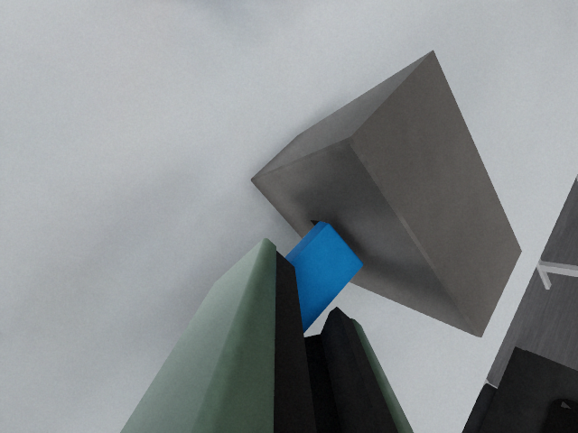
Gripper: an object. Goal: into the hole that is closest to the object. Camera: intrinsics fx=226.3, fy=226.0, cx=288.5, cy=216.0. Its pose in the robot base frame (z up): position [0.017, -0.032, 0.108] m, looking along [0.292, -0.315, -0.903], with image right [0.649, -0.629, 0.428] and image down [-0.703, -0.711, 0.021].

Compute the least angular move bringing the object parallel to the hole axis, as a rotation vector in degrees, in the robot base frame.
[0, 8, -1]

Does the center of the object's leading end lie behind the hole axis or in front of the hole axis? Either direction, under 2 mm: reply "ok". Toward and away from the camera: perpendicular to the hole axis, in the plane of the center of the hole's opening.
in front

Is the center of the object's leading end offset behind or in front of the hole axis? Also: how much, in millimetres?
15 mm in front

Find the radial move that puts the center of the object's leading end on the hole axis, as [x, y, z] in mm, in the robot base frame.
[0.0, -4.8, -14.4]

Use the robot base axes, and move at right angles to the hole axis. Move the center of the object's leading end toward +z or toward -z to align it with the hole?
-z

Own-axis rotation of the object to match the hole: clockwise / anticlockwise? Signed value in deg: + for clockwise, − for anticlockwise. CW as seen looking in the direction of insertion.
2.2

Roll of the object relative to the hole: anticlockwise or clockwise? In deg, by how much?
2.2° anticlockwise

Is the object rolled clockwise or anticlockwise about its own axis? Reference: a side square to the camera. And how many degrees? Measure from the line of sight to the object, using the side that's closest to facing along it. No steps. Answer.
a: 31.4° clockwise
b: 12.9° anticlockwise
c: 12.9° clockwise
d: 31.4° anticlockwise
a

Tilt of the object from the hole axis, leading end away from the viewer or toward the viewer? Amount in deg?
6.7° toward
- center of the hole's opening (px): (331, 239)
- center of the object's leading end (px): (342, 242)
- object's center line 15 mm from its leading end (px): (312, 274)
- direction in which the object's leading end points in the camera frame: [0.69, -0.70, 0.17]
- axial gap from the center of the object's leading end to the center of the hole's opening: 4 mm
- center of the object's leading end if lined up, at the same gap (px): (326, 245)
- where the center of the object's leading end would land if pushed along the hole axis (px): (348, 234)
